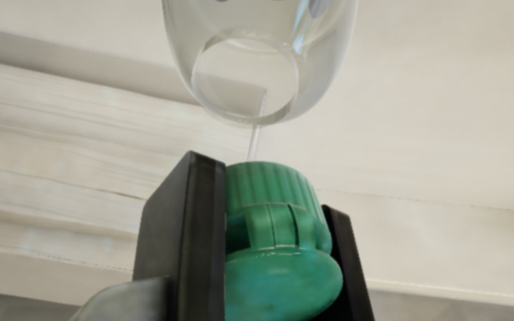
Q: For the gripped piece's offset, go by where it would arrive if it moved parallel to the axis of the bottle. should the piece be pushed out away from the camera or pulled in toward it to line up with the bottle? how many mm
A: pulled in toward the camera, 16.0 mm

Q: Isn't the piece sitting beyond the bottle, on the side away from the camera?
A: Yes

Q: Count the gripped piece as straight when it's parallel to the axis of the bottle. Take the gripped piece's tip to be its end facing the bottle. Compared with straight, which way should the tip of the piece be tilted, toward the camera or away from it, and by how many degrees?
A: Toward the camera, 6°

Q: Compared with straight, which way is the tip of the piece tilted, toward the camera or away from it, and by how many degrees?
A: Away from the camera, 6°

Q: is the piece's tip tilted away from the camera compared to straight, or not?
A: yes

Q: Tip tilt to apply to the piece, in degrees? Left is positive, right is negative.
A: -14°

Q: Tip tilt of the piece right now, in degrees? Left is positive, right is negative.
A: +14°

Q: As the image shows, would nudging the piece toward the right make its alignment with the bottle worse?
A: Yes

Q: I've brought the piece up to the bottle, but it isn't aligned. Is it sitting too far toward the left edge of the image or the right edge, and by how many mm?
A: The right edge, 5.3 mm
